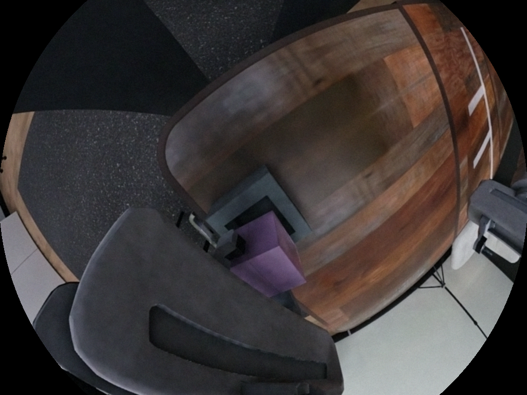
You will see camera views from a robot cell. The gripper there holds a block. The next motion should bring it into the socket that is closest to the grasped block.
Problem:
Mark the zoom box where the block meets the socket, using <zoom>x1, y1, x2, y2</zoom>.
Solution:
<zoom>180, 180, 300, 300</zoom>
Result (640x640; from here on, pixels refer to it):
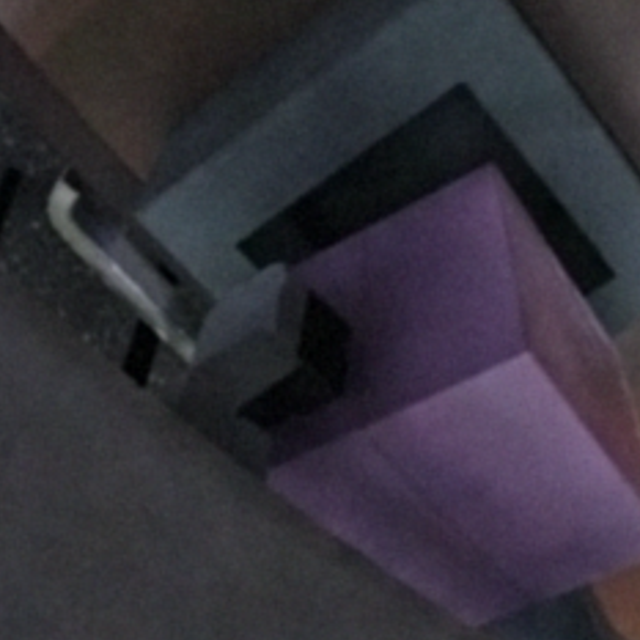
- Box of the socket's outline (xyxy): [234, 79, 617, 413]

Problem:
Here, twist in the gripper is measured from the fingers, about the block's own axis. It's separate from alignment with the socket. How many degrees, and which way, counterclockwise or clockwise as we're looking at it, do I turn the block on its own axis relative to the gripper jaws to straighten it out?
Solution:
8 degrees counterclockwise

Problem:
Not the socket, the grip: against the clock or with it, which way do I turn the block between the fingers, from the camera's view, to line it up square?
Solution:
against
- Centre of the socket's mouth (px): [431, 263]

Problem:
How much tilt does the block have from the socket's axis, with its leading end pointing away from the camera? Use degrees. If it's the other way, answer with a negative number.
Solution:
-3

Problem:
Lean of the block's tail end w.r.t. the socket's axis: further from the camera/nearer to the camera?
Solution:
Further

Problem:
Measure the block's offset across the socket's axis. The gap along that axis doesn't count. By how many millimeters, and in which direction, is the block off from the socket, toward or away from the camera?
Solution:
10 mm away from the camera

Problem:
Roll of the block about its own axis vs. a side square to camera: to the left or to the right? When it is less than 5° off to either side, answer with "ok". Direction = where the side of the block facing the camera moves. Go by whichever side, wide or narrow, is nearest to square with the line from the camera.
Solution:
Left

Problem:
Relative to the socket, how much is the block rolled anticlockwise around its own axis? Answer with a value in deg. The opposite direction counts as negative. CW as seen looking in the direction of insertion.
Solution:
-6

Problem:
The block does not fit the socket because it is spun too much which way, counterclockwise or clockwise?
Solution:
clockwise
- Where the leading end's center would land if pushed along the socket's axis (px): [437, 307]
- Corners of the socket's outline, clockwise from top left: [234, 245], [463, 79], [617, 275], [404, 413]
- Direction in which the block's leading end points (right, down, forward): [-0.05, -0.42, 0.91]

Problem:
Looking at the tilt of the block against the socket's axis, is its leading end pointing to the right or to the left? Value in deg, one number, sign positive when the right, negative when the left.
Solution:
3

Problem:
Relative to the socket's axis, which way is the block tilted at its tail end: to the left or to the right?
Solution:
Left
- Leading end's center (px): [439, 321]
